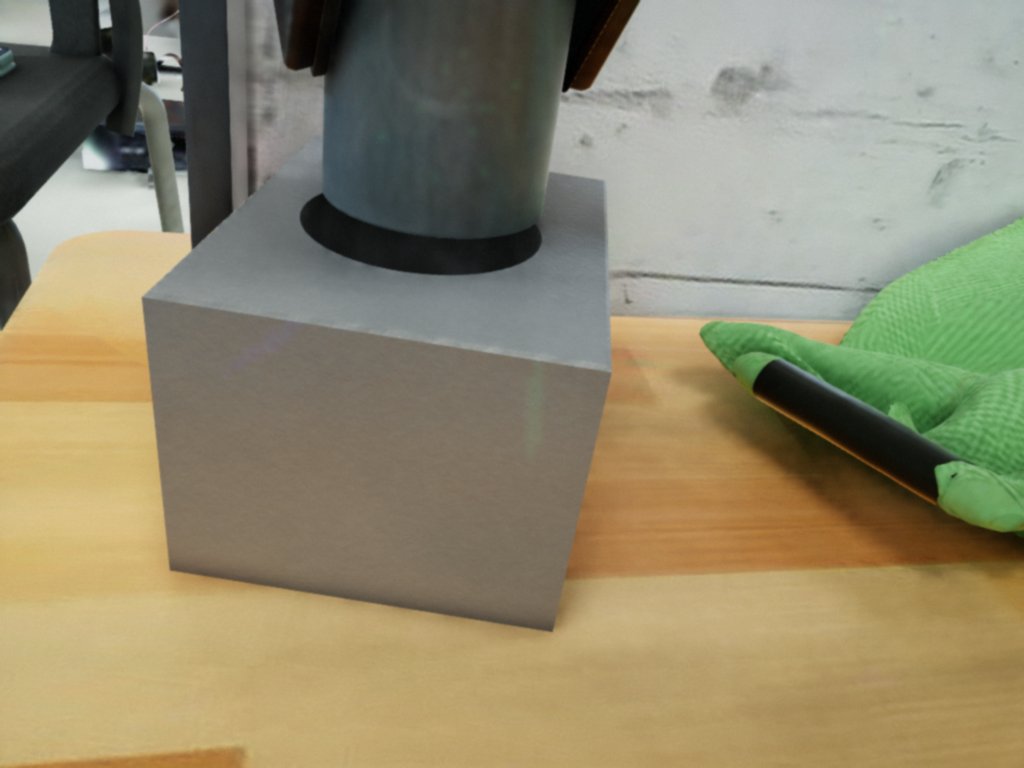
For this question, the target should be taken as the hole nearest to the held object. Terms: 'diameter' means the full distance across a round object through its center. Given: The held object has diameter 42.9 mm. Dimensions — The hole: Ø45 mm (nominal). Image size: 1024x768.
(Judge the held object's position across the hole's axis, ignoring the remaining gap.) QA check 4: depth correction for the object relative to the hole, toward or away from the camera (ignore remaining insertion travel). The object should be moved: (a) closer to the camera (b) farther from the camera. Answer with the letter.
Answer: a
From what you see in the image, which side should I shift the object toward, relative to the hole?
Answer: The left
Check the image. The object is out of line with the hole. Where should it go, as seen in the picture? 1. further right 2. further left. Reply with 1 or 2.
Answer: 2
